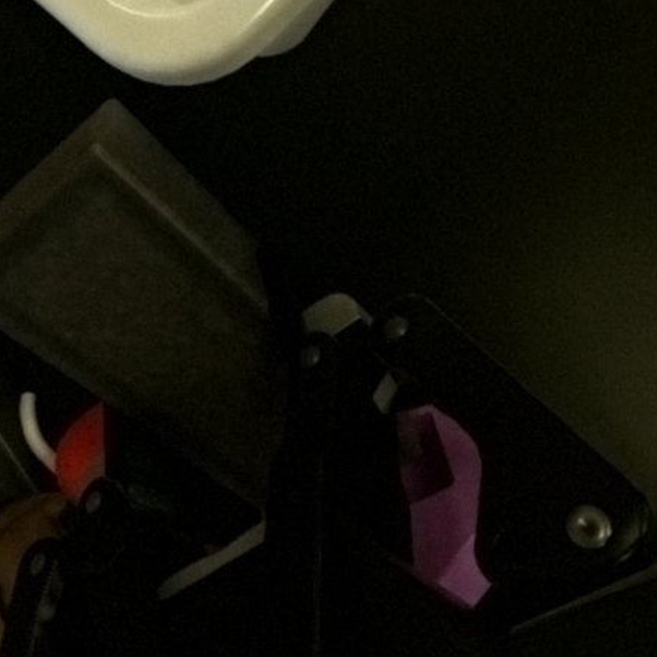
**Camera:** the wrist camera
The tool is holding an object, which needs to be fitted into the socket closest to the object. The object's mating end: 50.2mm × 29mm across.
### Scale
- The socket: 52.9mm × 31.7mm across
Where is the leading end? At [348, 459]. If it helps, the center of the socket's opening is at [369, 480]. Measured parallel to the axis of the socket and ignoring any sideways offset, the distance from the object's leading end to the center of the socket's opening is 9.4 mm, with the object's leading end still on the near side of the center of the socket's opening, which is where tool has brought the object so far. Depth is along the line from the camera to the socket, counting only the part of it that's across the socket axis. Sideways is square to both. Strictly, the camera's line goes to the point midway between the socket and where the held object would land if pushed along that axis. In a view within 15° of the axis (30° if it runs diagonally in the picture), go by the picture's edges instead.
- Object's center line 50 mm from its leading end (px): [246, 372]
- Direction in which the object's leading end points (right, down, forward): [0.62, 0.61, 0.49]
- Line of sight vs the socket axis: 46.6°
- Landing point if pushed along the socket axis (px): [363, 476]
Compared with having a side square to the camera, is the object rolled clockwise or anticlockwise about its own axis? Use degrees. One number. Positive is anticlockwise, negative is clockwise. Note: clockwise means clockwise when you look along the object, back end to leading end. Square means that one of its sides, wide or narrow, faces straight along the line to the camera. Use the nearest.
-27.6
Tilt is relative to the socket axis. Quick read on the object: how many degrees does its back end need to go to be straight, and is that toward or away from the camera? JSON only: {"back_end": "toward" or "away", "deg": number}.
{"back_end": "away", "deg": 2.1}
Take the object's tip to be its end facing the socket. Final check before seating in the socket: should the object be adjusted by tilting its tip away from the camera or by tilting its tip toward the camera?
It should be adjusted by tilting its tip 2.1° toward the camera.
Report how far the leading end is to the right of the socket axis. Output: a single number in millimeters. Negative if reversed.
-0.3
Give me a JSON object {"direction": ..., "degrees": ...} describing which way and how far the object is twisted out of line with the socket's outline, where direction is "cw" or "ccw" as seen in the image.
{"direction": "ccw", "degrees": 1.6}
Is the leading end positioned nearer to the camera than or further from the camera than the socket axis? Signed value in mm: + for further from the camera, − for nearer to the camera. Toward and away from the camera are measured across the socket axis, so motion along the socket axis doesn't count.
3.0
